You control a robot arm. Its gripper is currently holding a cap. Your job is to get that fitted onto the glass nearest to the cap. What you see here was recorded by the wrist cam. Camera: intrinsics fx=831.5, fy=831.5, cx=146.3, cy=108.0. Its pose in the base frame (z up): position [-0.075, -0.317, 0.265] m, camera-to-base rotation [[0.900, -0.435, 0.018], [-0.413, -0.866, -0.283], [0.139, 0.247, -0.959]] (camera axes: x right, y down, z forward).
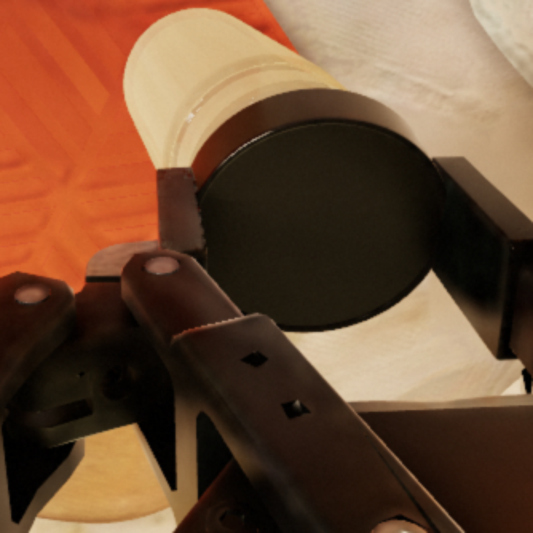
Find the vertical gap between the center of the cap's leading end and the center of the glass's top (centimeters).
0.76 cm
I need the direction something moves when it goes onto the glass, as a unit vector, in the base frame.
[0.00, 0.00, -1.00]
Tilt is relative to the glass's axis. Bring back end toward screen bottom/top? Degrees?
Toward screen top, 13°
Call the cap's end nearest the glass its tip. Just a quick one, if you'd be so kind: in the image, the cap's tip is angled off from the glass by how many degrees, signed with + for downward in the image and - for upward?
-13°
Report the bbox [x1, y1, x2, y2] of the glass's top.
[184, 80, 392, 283]
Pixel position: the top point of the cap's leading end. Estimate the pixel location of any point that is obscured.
[318, 87]
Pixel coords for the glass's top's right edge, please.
[393, 179]
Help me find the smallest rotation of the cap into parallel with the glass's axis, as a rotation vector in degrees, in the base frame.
[-9, 11, 0]
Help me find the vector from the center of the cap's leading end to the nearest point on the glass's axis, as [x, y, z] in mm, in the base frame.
[-0.7, 0.5, 0.0]
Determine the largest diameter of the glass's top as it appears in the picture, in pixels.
215 px
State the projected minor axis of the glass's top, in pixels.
194 px
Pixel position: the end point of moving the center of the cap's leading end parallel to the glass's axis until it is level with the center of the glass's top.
[294, 185]
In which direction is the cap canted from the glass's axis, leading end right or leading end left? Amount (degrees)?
Right, 6 degrees
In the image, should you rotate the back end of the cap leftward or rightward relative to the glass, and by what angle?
Rightward, 6°
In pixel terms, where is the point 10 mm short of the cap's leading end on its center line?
[316, 227]
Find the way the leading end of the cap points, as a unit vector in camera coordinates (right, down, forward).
[-0.02, -0.46, 0.89]
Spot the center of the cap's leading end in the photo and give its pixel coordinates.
[306, 198]
